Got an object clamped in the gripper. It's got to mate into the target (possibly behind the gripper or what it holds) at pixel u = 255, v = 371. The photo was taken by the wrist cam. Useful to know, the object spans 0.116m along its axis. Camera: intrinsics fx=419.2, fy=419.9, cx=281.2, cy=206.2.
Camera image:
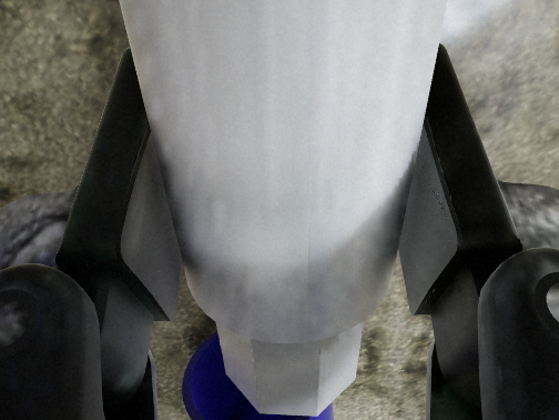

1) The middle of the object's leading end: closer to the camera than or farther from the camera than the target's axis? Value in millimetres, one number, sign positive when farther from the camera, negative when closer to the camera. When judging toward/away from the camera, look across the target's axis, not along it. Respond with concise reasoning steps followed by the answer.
Leading end at (291, 353), target at (255, 371)
Gap along the axis ≈ 7.4 mm
Pushed straight in, it lands at (294, 374)
Its miss has a component of 11.1 px closer to the camera
Scale that way ≈ 3.49 px/mm
Offset = 11.1 / 3.49 = 3.2 mm
Answer: -3.2

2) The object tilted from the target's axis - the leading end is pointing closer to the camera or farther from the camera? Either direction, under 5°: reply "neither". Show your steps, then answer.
If it were straight, the object would be seen about 40° from end-on
It's seen about 33° from end-on
Its back end leans 40 - 33 = 7° closer to the camera, so its leading end points farther from the camera
Answer: Farther

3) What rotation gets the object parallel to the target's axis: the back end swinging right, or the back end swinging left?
Left
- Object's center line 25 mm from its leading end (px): (289, 279)
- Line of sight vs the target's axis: 39°
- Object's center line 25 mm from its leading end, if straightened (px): (278, 268)
